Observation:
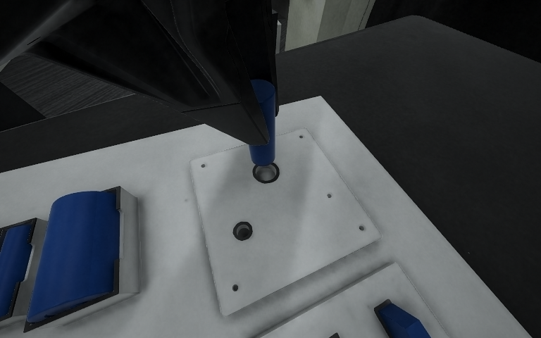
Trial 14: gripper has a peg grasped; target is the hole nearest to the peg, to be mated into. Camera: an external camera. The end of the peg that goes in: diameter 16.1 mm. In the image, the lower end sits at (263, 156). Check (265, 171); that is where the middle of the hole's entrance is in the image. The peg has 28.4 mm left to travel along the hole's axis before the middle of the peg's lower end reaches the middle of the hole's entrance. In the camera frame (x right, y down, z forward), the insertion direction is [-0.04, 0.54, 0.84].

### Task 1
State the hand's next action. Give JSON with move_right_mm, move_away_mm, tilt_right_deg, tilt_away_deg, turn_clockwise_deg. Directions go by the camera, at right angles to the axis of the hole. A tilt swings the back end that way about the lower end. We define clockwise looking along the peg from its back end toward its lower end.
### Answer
{"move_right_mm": 2.4, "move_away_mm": 6.1, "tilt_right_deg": 4, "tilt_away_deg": 2, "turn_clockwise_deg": 0}

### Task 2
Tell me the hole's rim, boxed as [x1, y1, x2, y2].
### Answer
[255, 162, 276, 180]

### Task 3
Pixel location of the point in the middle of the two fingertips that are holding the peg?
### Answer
(264, 127)

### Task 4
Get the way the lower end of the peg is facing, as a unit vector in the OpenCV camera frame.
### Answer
[0.03, 0.51, 0.86]

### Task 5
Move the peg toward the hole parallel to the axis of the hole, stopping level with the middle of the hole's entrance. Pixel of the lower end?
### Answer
(262, 177)
